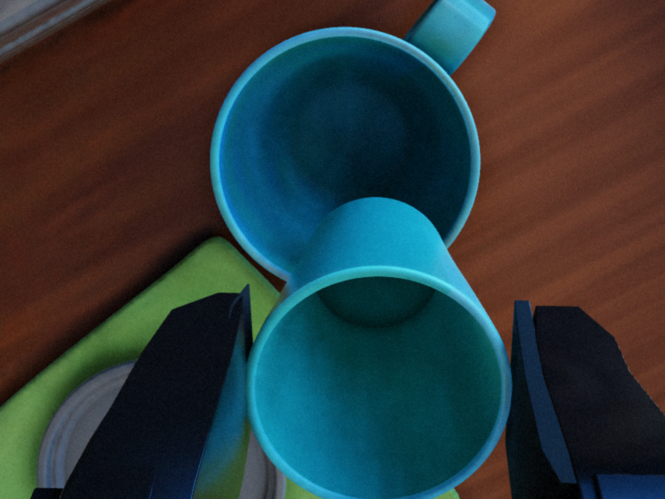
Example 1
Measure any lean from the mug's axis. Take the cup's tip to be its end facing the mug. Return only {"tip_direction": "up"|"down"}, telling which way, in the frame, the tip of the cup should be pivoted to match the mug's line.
{"tip_direction": "down"}

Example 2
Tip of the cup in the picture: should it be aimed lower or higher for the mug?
lower

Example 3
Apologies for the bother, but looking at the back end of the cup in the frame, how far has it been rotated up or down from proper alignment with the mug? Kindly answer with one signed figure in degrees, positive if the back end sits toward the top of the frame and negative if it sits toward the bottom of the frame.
-7°

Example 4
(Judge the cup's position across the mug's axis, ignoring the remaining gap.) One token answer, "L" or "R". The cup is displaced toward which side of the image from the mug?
R

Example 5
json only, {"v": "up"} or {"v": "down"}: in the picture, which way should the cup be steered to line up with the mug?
{"v": "up"}

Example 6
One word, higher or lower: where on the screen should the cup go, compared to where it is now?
higher

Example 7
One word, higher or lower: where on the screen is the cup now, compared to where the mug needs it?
lower
